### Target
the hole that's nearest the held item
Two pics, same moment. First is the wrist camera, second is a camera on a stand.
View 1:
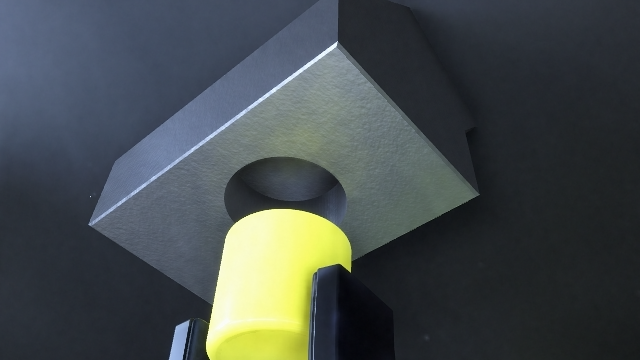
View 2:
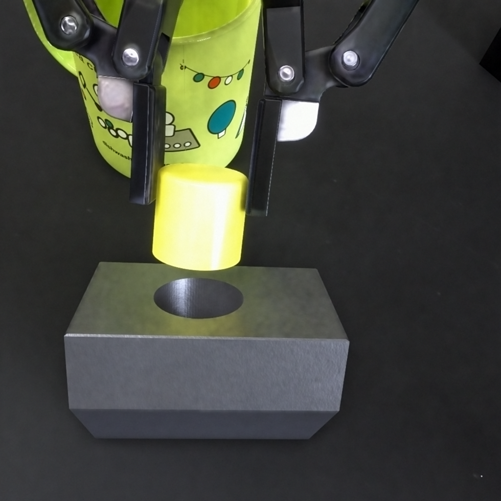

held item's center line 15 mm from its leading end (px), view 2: (200, 213)
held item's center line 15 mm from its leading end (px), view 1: (282, 303)
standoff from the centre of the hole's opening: 16.1 mm
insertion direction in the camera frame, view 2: [-0.06, 0.93, 0.37]
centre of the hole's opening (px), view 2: (199, 296)
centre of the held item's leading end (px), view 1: (288, 250)
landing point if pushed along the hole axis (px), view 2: (195, 295)

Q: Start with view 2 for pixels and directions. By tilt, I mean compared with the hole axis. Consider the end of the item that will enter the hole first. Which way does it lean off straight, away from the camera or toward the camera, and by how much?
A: Toward the camera, 2°

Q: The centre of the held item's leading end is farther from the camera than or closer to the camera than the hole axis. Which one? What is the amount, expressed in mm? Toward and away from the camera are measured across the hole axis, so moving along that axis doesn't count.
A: 1.3 mm farther

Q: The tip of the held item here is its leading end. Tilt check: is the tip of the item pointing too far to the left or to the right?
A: left

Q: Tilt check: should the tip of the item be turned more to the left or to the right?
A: right
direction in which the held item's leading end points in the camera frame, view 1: [0.05, -0.72, 0.69]
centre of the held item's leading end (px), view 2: (196, 254)
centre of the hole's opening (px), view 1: (285, 203)
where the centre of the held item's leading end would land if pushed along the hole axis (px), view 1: (292, 204)
